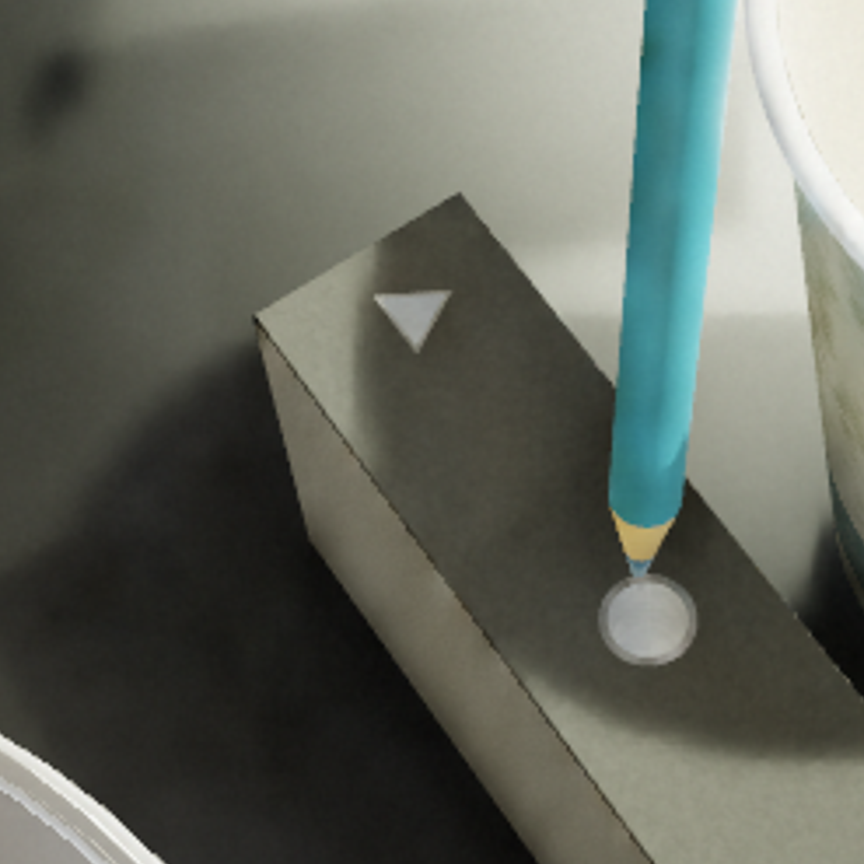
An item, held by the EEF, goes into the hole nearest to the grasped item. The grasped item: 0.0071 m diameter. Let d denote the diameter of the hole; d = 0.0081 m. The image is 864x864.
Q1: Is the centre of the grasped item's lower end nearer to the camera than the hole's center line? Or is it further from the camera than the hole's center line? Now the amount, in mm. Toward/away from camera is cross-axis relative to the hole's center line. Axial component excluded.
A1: 3.9 mm further
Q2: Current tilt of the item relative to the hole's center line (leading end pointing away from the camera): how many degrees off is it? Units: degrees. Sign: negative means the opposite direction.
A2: -8
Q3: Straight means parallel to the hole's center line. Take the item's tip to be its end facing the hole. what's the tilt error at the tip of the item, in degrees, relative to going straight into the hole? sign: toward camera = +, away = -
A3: +8°
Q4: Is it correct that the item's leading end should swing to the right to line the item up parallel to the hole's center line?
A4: Yes
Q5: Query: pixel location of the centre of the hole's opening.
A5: (647, 619)
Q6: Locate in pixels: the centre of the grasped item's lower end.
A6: (638, 574)
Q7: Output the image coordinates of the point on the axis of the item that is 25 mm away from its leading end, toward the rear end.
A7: (650, 437)
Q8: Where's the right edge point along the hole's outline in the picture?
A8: (688, 620)
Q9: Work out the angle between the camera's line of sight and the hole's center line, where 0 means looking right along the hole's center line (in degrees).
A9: 22
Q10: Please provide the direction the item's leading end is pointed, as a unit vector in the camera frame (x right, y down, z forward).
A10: [0.03, 0.58, 0.82]
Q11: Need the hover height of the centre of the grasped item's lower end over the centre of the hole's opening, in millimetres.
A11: 2.4
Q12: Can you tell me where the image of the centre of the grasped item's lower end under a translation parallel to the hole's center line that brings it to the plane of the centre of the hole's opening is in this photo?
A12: (638, 583)
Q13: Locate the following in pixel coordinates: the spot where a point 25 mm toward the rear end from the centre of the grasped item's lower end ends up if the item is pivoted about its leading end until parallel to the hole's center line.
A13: (638, 468)
